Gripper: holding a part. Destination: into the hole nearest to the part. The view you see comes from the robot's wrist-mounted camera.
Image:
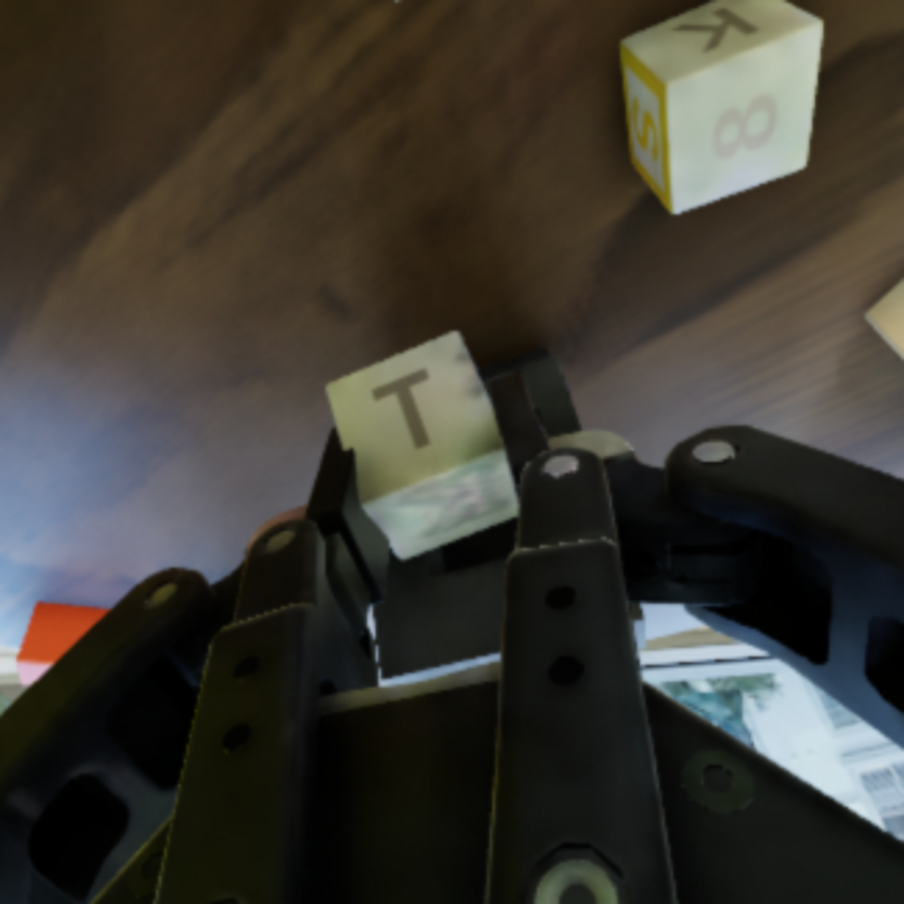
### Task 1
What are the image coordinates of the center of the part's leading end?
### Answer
(442, 483)

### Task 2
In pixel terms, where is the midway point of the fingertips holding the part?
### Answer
(436, 439)

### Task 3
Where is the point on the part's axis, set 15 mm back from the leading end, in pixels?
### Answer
(427, 451)

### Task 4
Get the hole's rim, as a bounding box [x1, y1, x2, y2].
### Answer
[406, 407, 578, 578]

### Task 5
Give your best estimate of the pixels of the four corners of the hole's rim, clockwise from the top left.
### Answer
(406, 449), (539, 407), (578, 538), (428, 578)

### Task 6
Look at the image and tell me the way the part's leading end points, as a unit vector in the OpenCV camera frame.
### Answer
[0.25, 0.43, 0.87]

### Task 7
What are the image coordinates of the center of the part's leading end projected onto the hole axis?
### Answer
(479, 480)

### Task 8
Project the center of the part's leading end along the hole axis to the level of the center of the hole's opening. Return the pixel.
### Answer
(449, 493)

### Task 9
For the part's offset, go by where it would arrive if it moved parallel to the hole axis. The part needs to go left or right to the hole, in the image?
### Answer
Right

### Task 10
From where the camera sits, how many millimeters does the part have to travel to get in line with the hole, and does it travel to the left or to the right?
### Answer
8.9 mm, to the right

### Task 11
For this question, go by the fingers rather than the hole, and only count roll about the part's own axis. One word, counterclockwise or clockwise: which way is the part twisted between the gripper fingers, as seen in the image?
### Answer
counterclockwise

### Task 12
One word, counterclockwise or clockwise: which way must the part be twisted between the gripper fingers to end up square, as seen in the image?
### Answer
clockwise

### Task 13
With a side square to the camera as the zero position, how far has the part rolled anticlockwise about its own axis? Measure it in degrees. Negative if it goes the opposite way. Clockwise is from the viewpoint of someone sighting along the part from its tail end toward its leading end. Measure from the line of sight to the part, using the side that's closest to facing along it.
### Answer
-4

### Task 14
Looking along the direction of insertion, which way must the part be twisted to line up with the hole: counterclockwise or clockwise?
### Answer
clockwise

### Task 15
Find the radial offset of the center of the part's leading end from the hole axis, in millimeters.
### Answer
8.9 mm
